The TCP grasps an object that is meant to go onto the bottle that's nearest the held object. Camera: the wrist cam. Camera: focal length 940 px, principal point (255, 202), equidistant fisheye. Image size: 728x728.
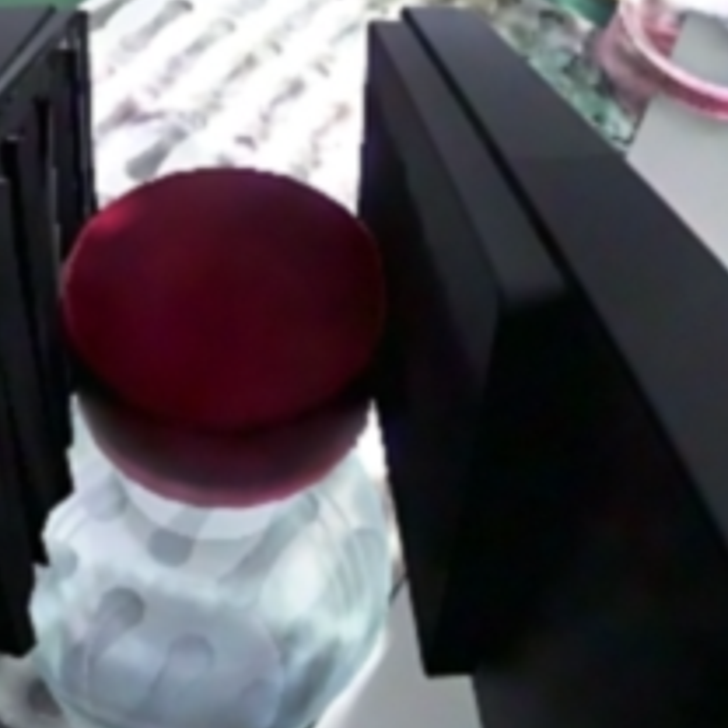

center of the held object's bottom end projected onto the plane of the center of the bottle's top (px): (211, 493)
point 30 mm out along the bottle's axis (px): (230, 297)
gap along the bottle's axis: 25.8 mm
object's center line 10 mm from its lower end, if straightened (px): (233, 314)
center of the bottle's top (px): (212, 448)
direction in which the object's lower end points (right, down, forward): [-0.02, 0.67, 0.74]
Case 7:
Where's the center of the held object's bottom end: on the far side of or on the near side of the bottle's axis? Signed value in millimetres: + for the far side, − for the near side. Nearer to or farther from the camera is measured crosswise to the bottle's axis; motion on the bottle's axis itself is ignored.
-5.5
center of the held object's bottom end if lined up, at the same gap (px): (227, 324)
